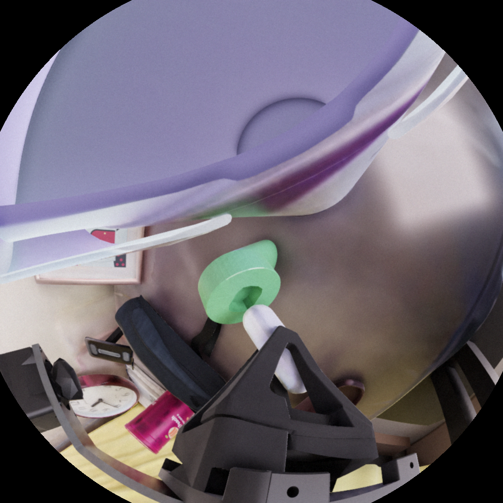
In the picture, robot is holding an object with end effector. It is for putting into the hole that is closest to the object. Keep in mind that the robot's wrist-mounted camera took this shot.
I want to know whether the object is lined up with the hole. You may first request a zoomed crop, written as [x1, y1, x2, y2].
[170, 250, 340, 420]
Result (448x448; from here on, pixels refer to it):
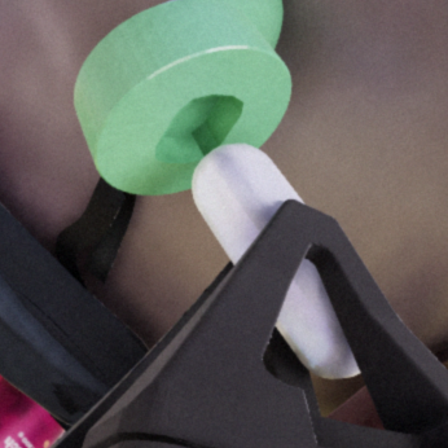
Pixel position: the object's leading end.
(214,155)
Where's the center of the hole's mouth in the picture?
(199,131)
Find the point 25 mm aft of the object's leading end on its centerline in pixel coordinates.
(263,226)
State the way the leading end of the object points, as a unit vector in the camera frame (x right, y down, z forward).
[-0.50, -0.58, 0.64]
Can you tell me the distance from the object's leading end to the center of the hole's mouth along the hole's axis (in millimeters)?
8
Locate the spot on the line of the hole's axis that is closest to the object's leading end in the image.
(211,152)
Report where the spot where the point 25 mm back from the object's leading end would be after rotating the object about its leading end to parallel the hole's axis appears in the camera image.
(257,228)
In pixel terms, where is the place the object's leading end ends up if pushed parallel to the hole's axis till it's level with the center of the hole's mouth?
(202,134)
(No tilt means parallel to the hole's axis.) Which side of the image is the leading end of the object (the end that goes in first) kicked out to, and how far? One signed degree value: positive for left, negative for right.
4°
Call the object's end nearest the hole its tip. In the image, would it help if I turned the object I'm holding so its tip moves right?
Yes
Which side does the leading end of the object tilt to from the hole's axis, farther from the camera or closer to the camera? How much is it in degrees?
4° closer
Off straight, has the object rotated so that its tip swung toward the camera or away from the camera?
Toward the camera
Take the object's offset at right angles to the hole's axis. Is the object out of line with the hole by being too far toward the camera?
No
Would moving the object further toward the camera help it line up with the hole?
Yes
